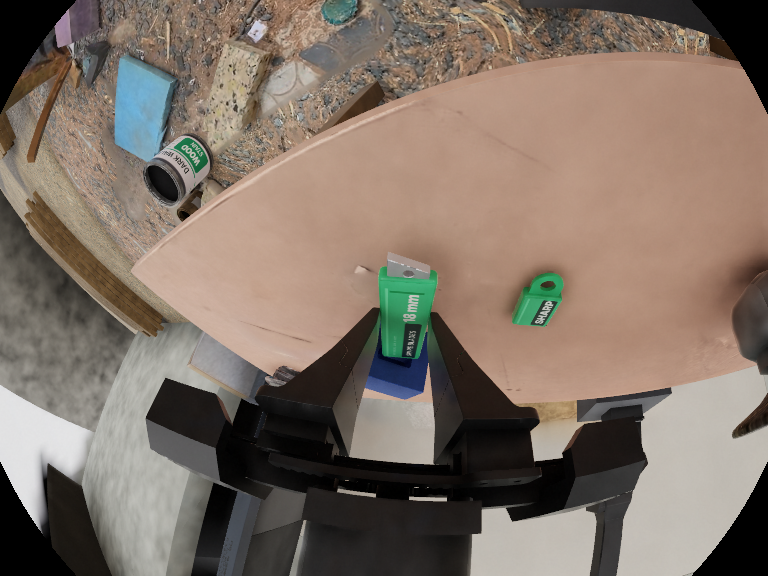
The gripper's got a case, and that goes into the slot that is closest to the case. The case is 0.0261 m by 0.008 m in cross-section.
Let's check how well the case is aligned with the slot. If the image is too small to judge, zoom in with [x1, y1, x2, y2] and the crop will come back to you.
[370, 230, 570, 430]
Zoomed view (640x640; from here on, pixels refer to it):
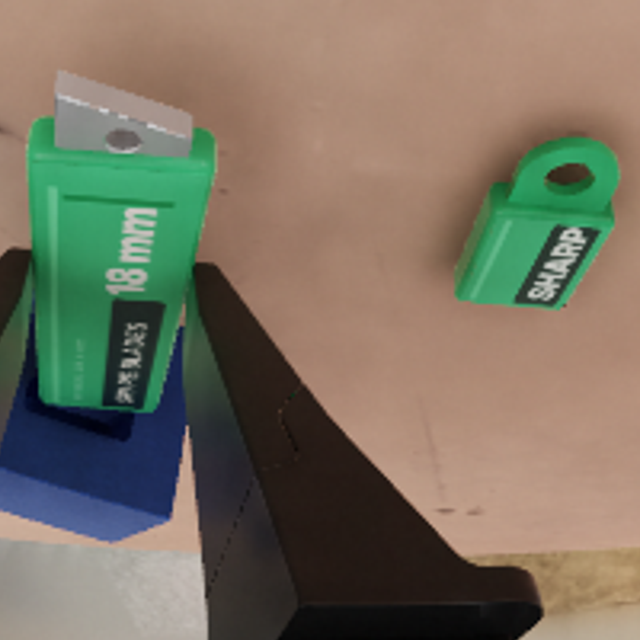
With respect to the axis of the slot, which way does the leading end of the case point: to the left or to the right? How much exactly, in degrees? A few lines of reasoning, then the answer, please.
Leading end at [99, 394]
50 mm back along its center line: [109, 287]
If it were straight, that would be at [207, 308]
The difference has a component of 89.7 px to the left
At about 5.22 px/mm, that's 89.7 / 5.22 = 17.2 mm
Its back end leans asin(17.2 / 50) = 20° that way, so its leading end points to the right
Answer: Right, 20°
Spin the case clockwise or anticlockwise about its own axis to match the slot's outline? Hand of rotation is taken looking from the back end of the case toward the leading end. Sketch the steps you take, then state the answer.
Across its leading end, its midline runs from [41, 389] to [157, 398]
Matched to the slot, that would run from [42, 383] to [156, 404]
So it's rolled about 6° anticlockwise
Answer: Clockwise
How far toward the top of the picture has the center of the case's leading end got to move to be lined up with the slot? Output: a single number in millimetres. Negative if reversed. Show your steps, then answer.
Leading end at [99, 394], slot at [80, 409]
Gap along the axis ≈ 11.0 mm
Pushed straight in, it lands at [81, 408]
Its miss has a component of 1.7 px toward the top of the picture
Scale that way ≈ 4.11 px/mm
Offset = 1.7 / 4.11 = 0.4 mm
Answer: -0.4
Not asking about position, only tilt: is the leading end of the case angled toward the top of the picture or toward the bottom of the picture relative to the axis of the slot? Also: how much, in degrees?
Down, 3°
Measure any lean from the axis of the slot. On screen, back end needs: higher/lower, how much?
Lower, 3°
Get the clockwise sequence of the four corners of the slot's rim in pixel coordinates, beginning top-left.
[30, 374], [135, 409], [129, 443], [22, 408]
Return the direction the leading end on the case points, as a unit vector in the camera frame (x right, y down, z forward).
[0.02, 0.56, 0.82]
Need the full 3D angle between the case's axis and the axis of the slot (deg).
20°
